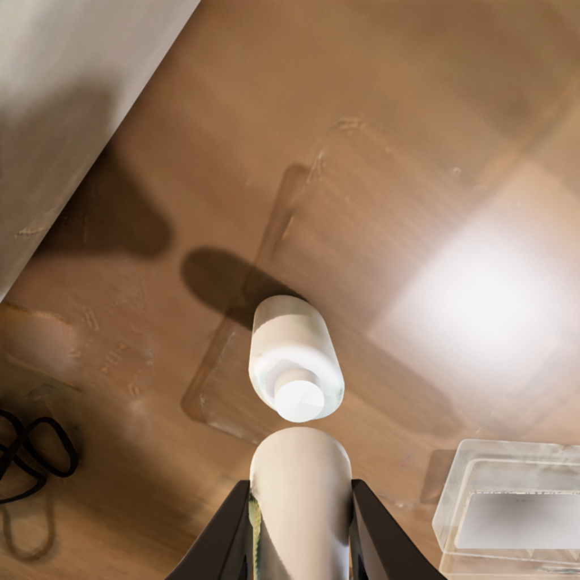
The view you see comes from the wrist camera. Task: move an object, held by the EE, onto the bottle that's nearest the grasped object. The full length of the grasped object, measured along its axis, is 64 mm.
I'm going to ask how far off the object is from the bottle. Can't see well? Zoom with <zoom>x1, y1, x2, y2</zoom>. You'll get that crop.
<zoom>170, 290, 460, 580</zoom>
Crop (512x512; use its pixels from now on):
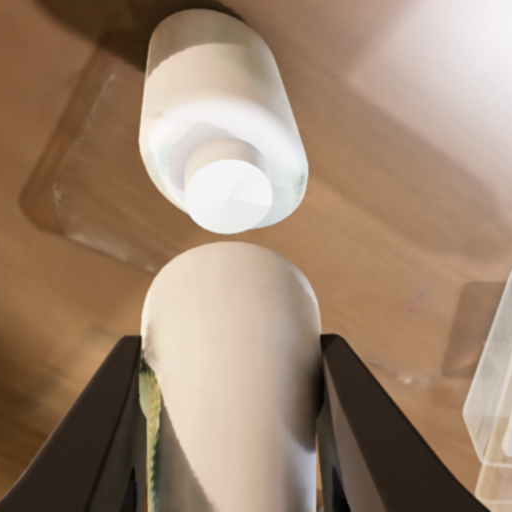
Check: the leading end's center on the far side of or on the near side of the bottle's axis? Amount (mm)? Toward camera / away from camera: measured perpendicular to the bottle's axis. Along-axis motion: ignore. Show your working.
Leading end at (231, 310), bottle at (228, 197)
Gap along the axis ≈ 32.2 mm
Pushed straight on, it lands at (219, 184)
Its miss has a component of 14.0 px to the near side
Scale that way ≈ 4.8 px/mm
Offset = 14.0 / 4.8 = 2.9 mm
=> Near side, 2.9 mm
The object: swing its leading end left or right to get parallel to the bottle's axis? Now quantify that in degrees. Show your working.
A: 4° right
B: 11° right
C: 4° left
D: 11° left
Leading end at (231, 310)
20 mm back along its center line: (230, 435)
If it were straight, that would be at (242, 433)
The difference has a component of 12.0 px left
At about 8.67 px/mm, that's 12.0 / 8.67 = 1.4 mm
Its tail end leans asin(1.4 / 20) = 4° that way, so its leading end points right
=> C
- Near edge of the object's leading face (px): (223, 238)
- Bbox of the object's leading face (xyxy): [144, 240, 317, 376]
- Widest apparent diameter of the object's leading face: 173 px
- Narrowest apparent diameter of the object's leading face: 136 px
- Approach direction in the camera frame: [-0.04, -0.32, 0.95]
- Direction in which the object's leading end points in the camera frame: [0.03, -0.33, 0.94]
